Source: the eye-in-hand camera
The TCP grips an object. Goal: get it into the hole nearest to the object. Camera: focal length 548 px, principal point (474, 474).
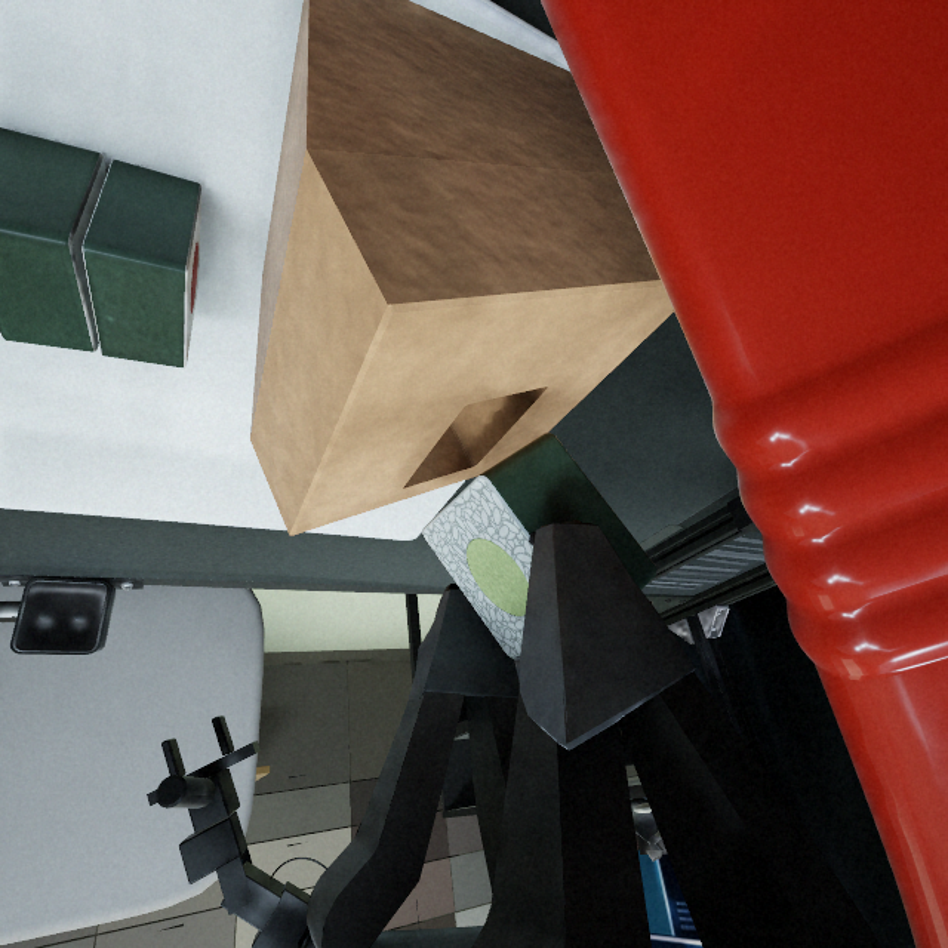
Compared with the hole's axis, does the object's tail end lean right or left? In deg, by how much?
Right, 8.2 deg

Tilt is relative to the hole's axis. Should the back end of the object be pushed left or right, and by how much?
Left, 8.2°

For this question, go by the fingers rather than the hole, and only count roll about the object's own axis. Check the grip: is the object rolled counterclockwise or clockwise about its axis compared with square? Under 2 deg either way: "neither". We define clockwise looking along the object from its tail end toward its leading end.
Counterclockwise

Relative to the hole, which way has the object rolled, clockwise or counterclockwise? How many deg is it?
Counterclockwise, 3.7 deg

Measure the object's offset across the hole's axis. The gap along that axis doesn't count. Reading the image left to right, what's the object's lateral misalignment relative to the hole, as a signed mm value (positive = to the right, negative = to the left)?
-3 mm

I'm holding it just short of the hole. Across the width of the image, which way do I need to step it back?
To the right.

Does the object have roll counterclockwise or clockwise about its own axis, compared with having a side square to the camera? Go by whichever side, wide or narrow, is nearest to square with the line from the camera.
Clockwise

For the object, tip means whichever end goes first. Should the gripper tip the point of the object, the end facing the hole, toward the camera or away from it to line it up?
Away from it

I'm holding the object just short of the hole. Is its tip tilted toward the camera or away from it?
Toward the camera.

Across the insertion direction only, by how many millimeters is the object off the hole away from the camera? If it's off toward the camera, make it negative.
-11 mm
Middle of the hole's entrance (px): (471, 440)
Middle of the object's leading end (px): (480, 483)
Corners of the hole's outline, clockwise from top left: (464, 405), (550, 385), (475, 466), (402, 489)
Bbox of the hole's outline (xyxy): [402, 385, 550, 489]
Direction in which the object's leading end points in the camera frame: [-0.58, -0.81, 0.10]
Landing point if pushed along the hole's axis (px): (454, 433)
